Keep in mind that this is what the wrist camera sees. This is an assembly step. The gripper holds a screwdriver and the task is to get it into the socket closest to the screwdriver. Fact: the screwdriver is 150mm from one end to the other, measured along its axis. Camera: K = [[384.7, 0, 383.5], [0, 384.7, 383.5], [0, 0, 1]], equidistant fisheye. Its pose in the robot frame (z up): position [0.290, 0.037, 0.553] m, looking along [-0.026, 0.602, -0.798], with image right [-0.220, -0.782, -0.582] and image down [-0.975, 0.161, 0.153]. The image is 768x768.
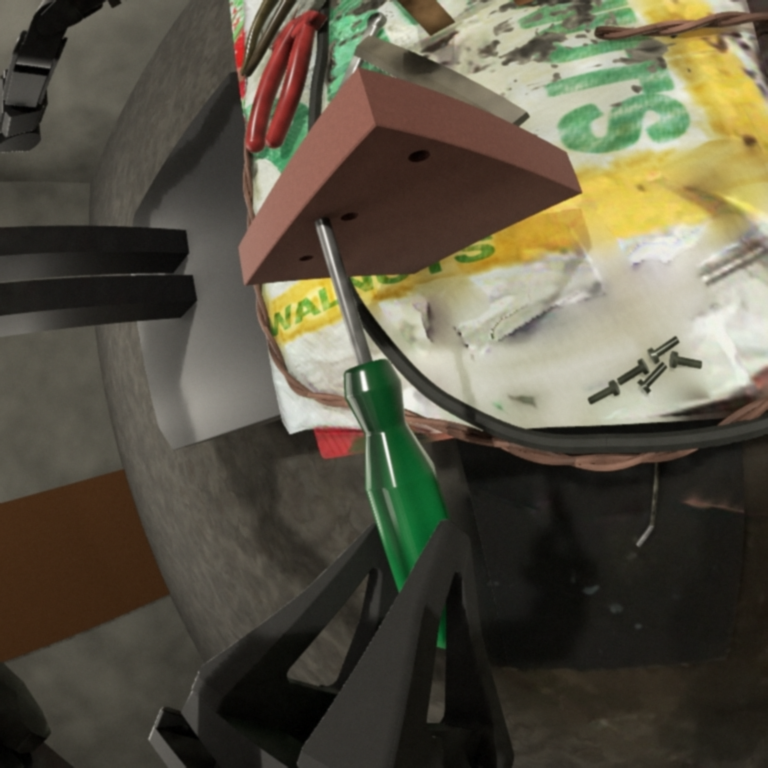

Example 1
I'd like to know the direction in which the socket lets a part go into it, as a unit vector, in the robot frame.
[1.00, 0.00, 0.00]
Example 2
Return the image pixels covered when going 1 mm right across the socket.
3.0
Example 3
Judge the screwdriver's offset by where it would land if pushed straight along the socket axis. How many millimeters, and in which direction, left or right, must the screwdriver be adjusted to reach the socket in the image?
9 mm, right
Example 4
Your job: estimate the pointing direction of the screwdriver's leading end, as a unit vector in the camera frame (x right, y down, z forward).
[-0.29, -0.96, -0.02]
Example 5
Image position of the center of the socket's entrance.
[349, 216]
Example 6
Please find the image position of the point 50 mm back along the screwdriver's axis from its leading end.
[366, 367]
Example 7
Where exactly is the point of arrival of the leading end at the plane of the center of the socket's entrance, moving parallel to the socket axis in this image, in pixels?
[321, 218]
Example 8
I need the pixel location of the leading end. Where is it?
[321, 219]
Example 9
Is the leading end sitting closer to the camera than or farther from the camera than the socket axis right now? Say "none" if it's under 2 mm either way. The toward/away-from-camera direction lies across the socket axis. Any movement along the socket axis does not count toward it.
closer
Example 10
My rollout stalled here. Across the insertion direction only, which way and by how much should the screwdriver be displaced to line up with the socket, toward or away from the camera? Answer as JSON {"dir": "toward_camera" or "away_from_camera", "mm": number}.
{"dir": "away_from_camera", "mm": 3}
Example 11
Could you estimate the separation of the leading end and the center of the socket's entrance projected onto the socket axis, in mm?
0 mm
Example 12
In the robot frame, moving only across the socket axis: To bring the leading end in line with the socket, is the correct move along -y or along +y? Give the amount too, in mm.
-y, 5 mm
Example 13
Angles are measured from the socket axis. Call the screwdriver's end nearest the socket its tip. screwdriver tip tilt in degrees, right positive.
-4
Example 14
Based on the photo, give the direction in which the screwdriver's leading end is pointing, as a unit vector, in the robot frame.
[1.00, 0.07, 0.04]
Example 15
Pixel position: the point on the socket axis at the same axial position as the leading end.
[349, 218]
